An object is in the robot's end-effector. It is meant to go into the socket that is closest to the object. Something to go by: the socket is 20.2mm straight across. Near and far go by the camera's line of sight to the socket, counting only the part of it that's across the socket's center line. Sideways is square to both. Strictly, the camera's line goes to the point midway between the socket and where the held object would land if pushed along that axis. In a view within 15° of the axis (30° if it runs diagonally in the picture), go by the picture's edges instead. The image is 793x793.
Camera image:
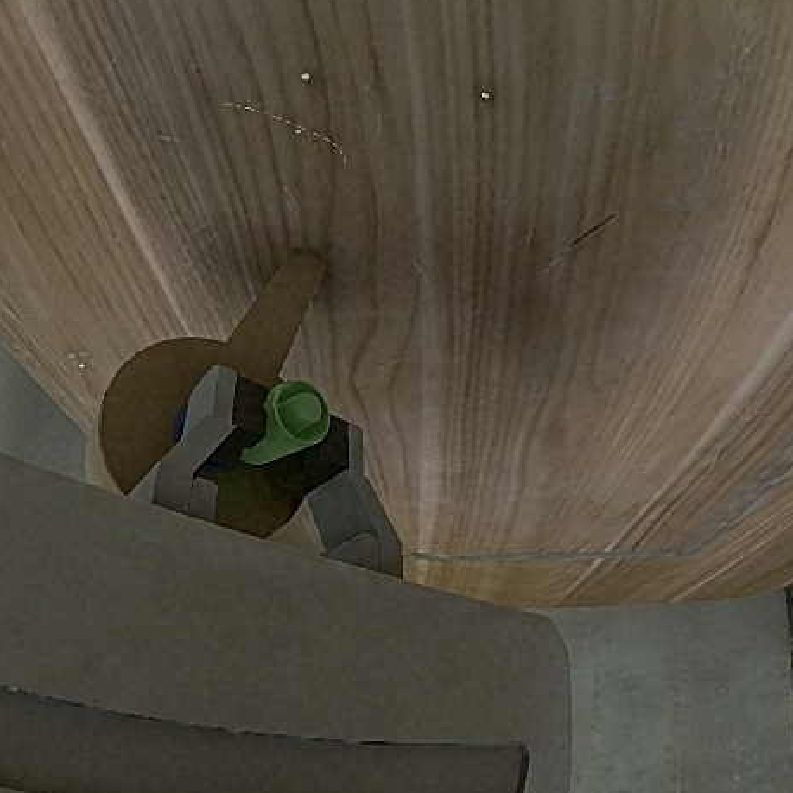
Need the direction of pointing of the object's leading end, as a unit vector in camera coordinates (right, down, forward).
[-0.54, 0.29, 0.79]
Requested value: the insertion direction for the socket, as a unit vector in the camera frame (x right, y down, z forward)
[-0.42, 0.39, 0.82]
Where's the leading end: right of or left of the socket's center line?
Right
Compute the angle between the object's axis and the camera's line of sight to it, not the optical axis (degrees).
36°
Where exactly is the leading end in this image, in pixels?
(252, 437)
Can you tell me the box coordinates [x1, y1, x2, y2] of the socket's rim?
[179, 402, 245, 468]
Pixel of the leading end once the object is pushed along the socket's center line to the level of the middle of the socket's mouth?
(244, 446)
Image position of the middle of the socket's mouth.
(213, 434)
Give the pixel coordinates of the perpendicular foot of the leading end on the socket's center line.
(220, 425)
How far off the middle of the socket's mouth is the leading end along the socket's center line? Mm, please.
6.3 mm
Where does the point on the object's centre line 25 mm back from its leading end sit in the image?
(305, 409)
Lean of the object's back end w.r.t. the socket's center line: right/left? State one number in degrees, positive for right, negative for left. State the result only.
+9
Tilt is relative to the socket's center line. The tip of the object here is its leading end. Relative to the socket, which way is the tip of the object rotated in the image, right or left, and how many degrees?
Left, 9 degrees
